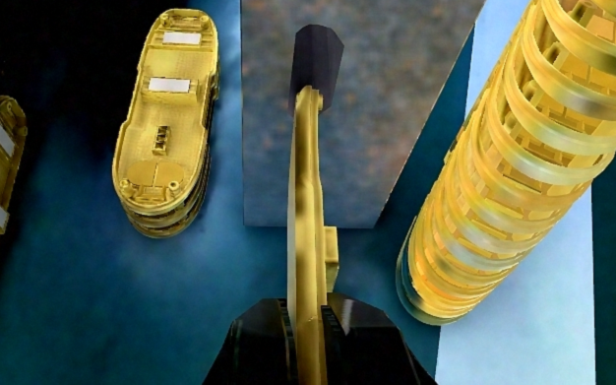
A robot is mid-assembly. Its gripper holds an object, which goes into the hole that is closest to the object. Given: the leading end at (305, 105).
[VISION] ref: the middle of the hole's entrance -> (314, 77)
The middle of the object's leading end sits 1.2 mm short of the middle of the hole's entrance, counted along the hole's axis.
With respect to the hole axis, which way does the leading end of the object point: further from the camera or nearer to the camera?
further
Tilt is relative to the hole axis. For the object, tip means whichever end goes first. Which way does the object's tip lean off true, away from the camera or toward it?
Away
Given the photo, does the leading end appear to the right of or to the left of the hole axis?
left
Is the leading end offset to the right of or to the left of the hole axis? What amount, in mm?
left, 2.3 mm
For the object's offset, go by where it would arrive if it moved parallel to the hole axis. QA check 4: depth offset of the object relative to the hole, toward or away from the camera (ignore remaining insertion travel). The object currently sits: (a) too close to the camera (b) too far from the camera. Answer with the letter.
b
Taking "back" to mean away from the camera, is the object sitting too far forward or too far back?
too far back
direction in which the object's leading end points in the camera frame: [0.01, -0.78, 0.63]
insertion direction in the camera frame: [0.00, -0.86, 0.51]
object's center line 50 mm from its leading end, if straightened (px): (310, 299)
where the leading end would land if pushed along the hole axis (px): (305, 101)
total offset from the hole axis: 10.2 mm
